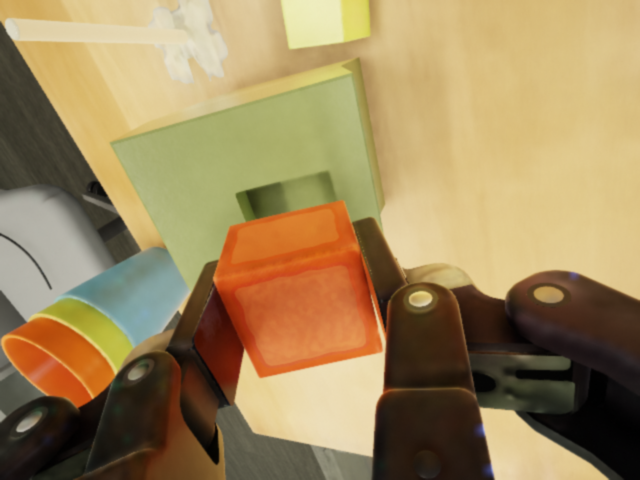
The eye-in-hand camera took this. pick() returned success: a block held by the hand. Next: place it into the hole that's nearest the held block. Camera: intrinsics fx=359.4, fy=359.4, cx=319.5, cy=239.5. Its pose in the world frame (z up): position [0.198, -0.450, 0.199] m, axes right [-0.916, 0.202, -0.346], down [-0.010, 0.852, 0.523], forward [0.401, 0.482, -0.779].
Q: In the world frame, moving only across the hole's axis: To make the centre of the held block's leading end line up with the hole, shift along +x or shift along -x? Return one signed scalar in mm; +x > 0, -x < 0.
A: 3
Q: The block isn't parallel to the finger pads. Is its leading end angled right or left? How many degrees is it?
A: 0 deg
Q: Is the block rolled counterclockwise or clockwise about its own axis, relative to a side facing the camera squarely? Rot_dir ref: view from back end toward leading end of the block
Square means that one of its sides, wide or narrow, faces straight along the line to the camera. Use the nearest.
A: counterclockwise
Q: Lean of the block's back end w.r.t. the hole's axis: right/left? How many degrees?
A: 1 deg right
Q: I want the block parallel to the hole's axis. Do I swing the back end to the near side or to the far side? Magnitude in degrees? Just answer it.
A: 0 deg
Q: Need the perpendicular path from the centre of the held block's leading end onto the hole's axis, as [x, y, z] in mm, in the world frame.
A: [2.6, 2.5, 1.1]
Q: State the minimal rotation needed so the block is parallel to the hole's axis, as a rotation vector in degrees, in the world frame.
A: [0, 1, 0]
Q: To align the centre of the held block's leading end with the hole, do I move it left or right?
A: left
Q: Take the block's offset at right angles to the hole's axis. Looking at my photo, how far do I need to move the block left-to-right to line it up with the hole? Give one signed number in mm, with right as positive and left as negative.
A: -2 mm
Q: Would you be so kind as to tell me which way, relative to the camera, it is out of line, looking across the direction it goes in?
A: Toward the camera
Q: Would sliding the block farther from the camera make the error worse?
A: No
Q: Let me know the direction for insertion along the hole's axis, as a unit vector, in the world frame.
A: [0.41, 0.00, -0.91]
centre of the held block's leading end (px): (301, 261)
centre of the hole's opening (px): (295, 223)
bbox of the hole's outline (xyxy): [234, 167, 350, 272]
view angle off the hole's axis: 26 deg
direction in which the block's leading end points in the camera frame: [-0.07, -0.48, 0.87]
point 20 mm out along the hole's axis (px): (295, 247)
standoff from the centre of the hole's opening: 34 mm
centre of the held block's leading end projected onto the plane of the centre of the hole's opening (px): (300, 217)
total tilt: 1 deg
